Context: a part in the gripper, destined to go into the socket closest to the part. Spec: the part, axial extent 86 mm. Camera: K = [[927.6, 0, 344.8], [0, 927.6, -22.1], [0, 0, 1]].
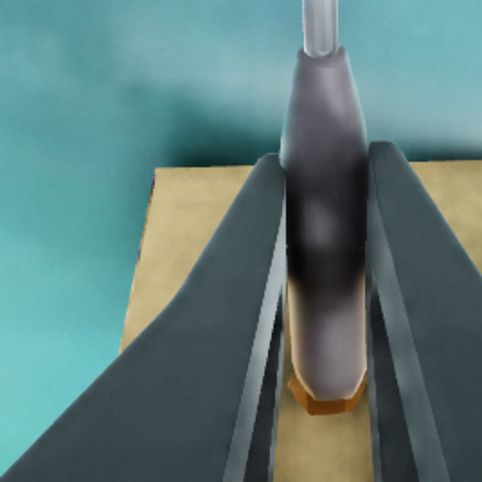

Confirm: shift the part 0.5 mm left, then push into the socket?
Not yet. Tilt the part's rear end 3.7° toward the camera, pivoting on its leading end. Then make that move, and guide it straight in.
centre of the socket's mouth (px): [327, 380]
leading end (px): [331, 378]
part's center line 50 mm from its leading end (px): [322, 72]
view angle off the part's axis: 38.2°
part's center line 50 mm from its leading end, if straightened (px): [326, 90]
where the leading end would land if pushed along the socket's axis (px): [331, 381]
